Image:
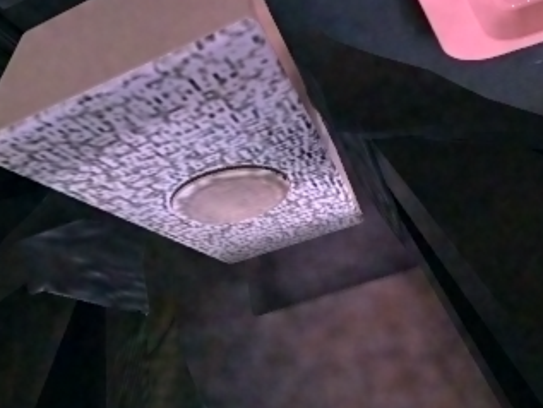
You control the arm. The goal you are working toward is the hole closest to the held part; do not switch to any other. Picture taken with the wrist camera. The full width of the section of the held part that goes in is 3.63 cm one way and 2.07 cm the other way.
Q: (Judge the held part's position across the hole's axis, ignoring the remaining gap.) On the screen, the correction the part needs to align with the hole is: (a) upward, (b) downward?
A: (b) downward
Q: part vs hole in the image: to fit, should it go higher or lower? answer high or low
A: low
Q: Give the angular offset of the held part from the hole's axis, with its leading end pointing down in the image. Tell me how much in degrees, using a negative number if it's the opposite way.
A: 0
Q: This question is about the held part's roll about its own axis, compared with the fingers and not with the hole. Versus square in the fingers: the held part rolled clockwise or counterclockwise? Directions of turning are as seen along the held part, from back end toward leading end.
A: clockwise
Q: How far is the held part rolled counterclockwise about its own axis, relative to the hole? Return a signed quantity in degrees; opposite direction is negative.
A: -1
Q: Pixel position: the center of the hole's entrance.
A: [315, 235]
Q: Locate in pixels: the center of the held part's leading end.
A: [284, 203]
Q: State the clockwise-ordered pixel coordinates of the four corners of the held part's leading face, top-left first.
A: [220, 188], [335, 147], [365, 222], [229, 265]
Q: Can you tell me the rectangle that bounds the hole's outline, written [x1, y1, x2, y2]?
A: [236, 163, 421, 317]
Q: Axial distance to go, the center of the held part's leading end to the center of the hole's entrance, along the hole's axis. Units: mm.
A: 1.4 mm
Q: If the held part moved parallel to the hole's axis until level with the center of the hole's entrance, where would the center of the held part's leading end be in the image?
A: [286, 205]
